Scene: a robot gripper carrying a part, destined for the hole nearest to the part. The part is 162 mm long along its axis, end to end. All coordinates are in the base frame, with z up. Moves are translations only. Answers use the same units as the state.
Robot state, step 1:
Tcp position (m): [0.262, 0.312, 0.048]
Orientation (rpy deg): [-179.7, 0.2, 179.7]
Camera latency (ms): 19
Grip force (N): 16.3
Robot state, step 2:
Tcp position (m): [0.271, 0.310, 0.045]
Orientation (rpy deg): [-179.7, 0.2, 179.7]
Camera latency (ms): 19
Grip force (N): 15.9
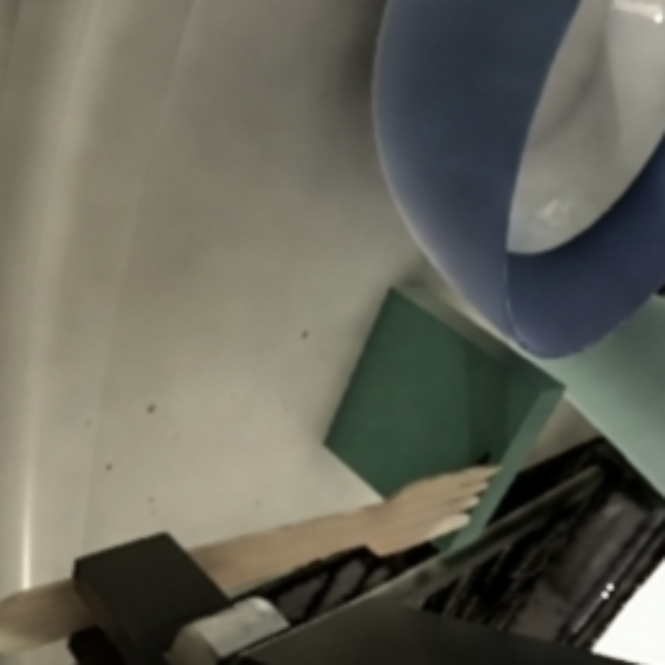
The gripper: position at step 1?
[0.262, 0.312, 0.048]
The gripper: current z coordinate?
0.045 m
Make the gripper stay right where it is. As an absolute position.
[0.271, 0.310, 0.045]
